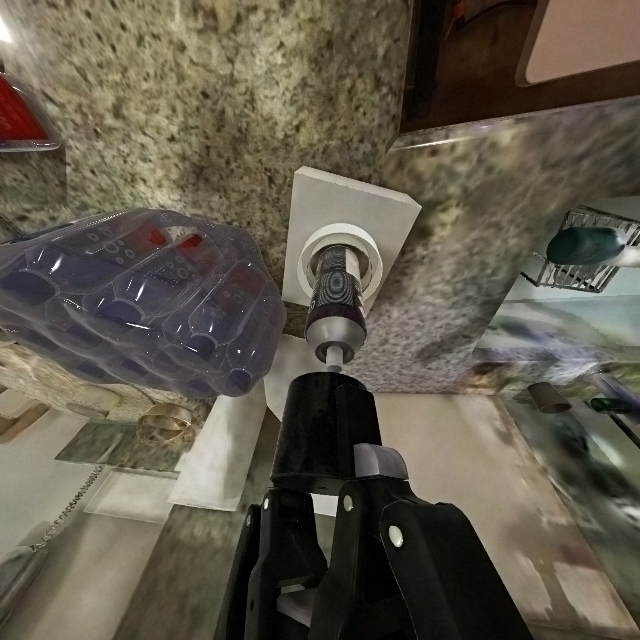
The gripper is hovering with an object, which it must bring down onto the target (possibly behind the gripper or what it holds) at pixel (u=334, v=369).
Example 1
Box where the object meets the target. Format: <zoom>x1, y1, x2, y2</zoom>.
<zoom>260, 350, 390, 480</zoom>
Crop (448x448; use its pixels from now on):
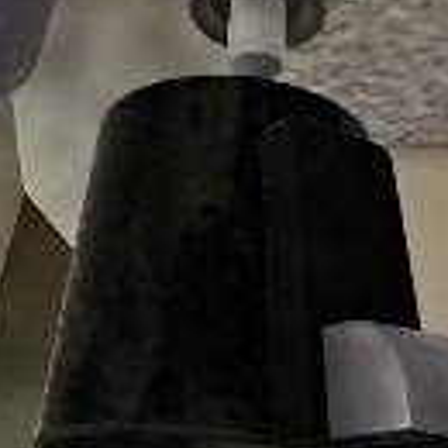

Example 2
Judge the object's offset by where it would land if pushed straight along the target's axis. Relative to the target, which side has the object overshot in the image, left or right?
Left

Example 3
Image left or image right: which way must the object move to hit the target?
Image right
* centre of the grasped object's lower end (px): (234, 151)
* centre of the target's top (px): (255, 67)
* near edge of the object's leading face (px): (236, 74)
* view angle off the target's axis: 56°
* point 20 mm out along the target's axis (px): (251, 160)

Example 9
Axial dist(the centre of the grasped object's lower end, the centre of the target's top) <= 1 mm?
no
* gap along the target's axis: 17.1 mm
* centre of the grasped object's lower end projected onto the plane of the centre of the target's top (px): (238, 73)
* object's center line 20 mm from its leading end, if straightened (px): (227, 263)
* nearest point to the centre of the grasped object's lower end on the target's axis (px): (252, 146)
